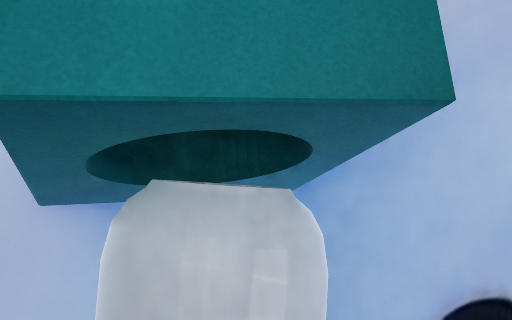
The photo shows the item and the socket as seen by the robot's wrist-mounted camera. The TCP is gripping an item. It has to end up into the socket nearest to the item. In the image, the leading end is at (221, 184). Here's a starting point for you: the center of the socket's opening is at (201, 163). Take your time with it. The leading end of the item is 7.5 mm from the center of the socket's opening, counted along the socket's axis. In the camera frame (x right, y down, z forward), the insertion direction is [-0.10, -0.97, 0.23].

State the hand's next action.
Tilt the item's back end 9° right and 12° to the near side, pivoting on its leading end. Shift the item 5.1 mm left and 4.4 mm to the far side. Then guide it straight in.
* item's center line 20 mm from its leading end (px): (216, 256)
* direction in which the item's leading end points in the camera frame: [0.07, -1.00, 0.04]
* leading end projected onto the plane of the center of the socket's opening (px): (219, 158)
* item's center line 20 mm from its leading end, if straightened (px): (227, 257)
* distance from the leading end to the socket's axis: 6.7 mm
